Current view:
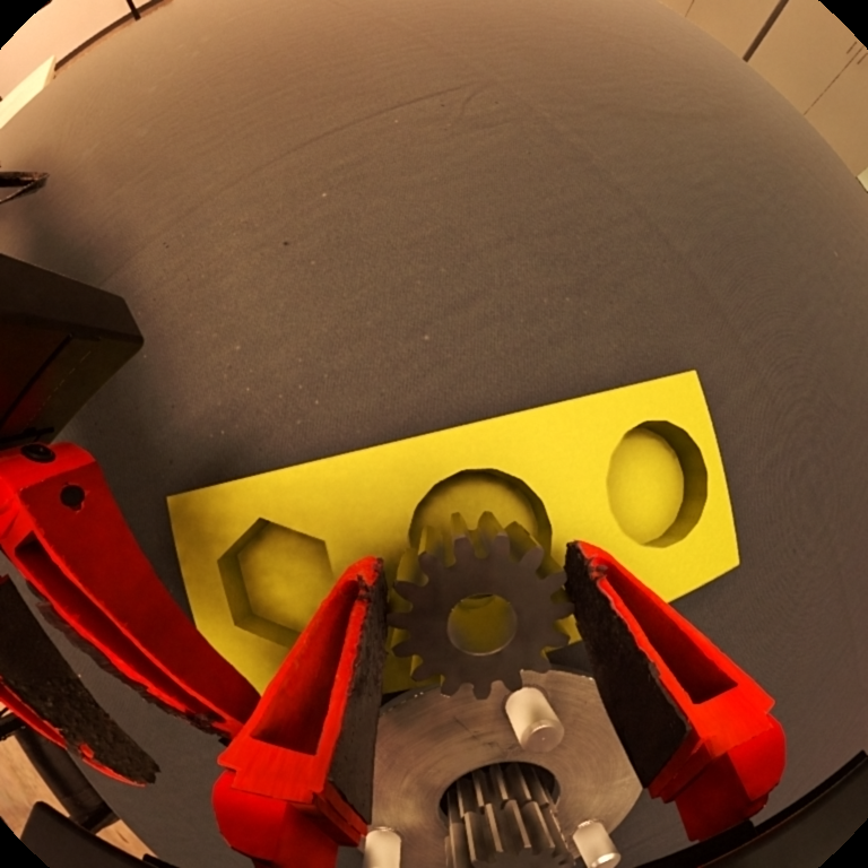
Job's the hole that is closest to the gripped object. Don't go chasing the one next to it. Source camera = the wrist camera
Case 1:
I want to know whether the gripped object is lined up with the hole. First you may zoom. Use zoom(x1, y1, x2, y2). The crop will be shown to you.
zoom(320, 400, 660, 740)
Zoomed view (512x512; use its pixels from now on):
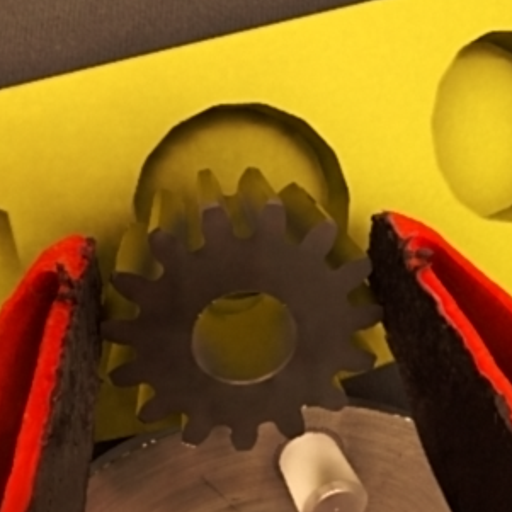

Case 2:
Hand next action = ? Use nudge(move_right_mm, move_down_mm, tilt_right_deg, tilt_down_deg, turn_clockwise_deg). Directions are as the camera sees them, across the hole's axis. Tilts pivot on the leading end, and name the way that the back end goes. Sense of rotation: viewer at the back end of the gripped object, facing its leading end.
nudge(3.3, -11.4, 2, -8, 0)

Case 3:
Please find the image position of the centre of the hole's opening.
(243, 212)

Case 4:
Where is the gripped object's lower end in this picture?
(230, 277)

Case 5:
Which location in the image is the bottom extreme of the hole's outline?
(242, 319)

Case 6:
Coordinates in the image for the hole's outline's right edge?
(350, 208)

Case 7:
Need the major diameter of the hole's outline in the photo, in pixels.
220 px

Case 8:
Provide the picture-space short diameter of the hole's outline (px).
213 px

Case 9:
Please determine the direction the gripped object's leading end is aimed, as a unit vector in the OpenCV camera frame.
[0.01, 0.01, 1.00]

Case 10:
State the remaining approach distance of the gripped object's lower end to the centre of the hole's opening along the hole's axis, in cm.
Hard to tell when looking along the axis: probably 0.20 to 1.50 cm. A look from the side would settle it.

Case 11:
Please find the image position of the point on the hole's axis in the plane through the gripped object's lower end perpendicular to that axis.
(248, 216)

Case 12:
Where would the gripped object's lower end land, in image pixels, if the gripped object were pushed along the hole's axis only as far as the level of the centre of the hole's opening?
(226, 270)

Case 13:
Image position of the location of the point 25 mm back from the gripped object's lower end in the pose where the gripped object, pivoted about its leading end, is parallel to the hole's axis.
(252, 314)

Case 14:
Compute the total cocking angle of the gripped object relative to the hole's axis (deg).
9°
